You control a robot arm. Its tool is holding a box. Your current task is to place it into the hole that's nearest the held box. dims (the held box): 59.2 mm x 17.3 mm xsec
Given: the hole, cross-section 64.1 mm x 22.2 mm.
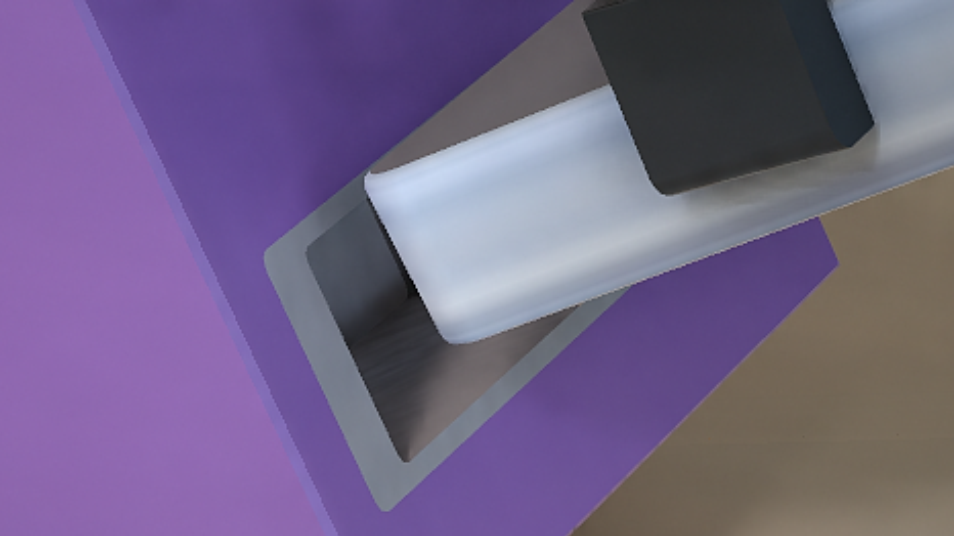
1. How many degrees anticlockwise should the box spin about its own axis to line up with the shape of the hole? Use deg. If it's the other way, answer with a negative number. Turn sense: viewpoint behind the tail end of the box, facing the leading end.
0
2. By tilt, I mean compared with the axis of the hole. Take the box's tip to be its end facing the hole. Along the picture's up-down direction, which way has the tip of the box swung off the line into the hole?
Downward
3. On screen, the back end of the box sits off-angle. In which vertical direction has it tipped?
Up
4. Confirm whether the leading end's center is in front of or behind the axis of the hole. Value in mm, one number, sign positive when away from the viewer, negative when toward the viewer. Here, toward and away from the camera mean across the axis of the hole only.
-5
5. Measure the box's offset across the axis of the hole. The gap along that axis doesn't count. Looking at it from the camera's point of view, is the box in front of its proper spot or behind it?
front
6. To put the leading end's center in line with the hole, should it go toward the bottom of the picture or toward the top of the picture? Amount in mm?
6 mm down
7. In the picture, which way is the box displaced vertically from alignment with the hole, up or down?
Up
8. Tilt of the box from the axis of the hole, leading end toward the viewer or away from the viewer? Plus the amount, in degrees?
1° away
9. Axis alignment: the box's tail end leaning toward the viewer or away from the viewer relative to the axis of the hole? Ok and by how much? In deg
1° toward
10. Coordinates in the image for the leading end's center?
[519, 157]
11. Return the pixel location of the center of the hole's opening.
[504, 228]
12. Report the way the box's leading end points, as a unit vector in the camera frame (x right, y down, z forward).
[-0.77, 0.28, 0.58]
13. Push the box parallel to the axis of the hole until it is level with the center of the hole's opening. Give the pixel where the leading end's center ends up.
[457, 178]
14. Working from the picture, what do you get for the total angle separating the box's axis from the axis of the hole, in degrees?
3
